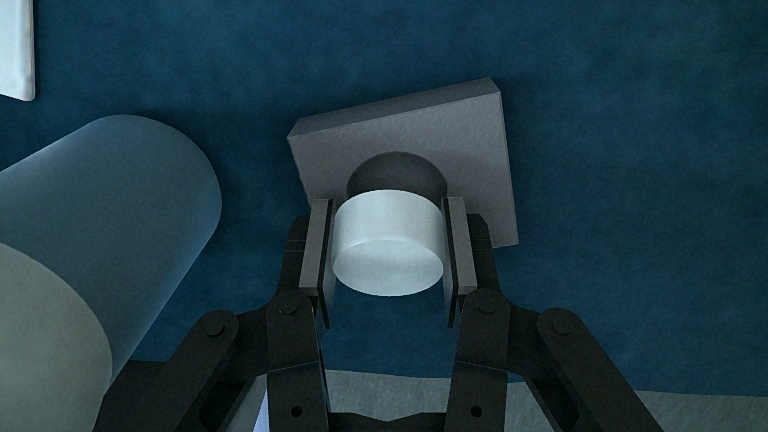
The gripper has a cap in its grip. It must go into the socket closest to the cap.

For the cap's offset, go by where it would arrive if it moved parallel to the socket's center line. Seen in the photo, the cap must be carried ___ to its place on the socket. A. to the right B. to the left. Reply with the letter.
A

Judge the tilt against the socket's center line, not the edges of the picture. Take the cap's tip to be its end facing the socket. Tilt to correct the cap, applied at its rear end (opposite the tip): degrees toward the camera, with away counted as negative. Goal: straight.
26°

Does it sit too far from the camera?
No.

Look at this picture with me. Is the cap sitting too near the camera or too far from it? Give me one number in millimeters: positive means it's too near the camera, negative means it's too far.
+1 mm

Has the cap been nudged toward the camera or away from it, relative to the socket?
Toward it
